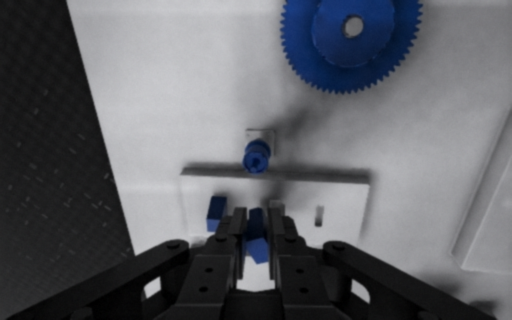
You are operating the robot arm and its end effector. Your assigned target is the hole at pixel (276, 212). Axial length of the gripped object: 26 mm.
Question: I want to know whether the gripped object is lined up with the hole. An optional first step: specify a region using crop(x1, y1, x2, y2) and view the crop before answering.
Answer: crop(210, 170, 310, 270)
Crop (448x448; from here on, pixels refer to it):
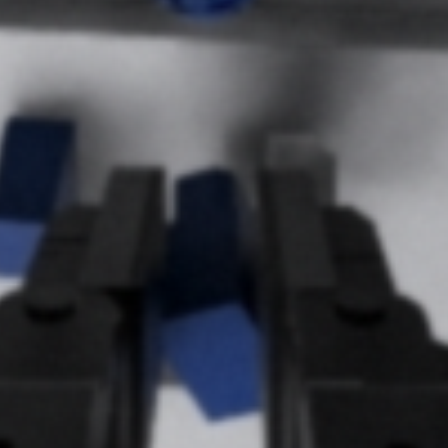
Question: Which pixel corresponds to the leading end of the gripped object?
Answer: (223, 209)
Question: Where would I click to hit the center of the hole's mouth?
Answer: (300, 191)
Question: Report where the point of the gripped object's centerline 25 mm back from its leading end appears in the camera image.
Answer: (223, 360)
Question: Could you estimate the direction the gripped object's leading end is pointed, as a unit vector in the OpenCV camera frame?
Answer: [0.01, -0.58, 0.81]
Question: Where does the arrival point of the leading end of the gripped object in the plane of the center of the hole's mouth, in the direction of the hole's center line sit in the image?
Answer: (227, 181)
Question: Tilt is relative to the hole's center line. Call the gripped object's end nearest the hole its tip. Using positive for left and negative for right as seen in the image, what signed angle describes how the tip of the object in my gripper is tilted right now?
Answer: 6°
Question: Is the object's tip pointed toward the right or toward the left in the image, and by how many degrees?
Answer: Toward the left, 6°
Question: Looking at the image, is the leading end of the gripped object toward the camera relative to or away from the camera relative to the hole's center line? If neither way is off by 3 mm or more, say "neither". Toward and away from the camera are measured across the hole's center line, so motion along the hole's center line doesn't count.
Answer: neither
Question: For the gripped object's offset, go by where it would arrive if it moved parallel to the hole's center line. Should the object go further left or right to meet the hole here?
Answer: right
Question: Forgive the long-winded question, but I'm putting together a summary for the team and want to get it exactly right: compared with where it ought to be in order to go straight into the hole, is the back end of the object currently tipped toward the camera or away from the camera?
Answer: Away
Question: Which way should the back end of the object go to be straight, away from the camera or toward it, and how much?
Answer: Toward the camera, 8 degrees.
